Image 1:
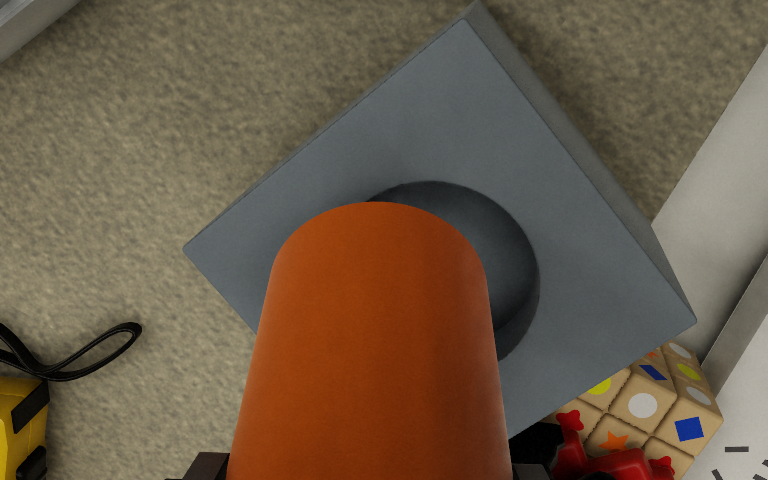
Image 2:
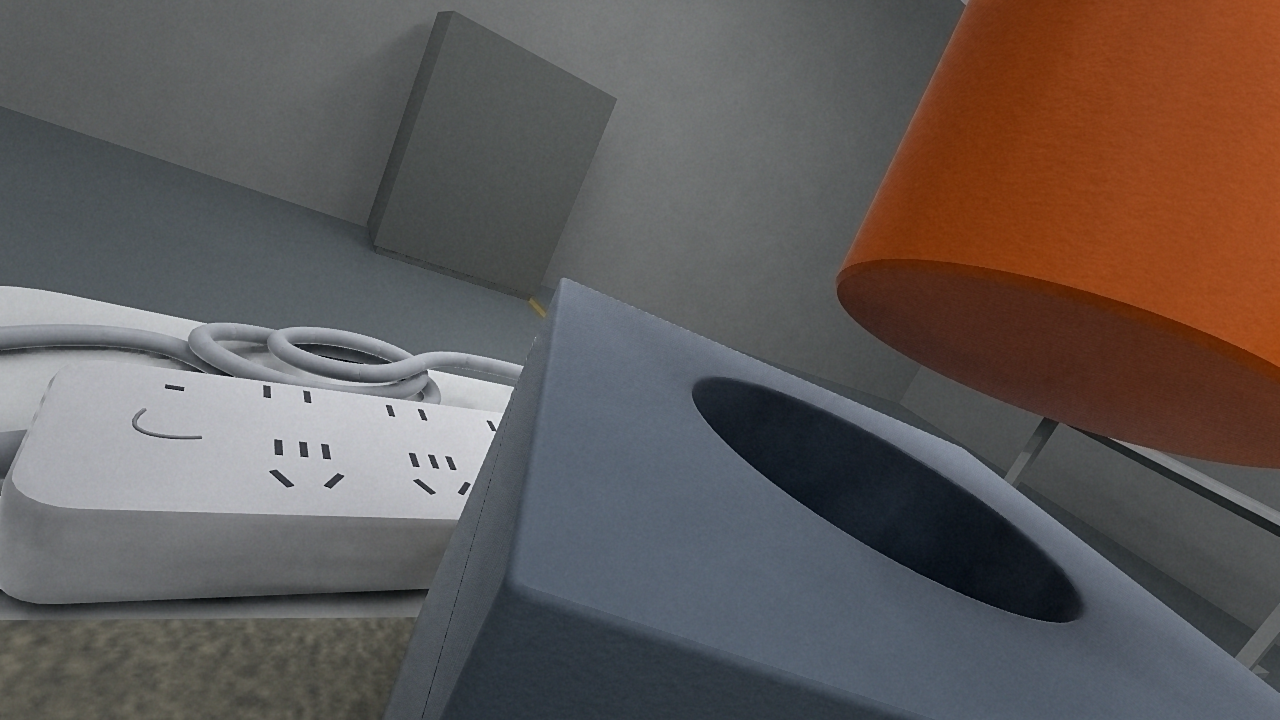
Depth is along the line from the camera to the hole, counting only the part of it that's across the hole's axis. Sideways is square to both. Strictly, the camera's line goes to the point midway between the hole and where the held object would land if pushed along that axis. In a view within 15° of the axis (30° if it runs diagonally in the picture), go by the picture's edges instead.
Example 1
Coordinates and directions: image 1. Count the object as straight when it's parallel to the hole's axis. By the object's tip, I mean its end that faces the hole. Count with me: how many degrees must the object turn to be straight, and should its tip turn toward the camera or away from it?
12 degrees, away from the camera.
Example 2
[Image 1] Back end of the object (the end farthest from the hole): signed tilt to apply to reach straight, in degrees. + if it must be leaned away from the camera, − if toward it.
-12°
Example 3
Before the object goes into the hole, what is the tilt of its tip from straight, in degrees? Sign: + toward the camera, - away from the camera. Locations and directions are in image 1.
+12°
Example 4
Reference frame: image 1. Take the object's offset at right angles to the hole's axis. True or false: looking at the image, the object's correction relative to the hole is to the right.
True
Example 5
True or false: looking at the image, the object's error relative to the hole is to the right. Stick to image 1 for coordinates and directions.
False
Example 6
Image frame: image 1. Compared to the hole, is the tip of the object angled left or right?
Left.
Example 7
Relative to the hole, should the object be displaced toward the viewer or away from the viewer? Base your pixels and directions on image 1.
Away from the viewer
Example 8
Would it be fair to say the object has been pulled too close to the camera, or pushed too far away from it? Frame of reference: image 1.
pulled
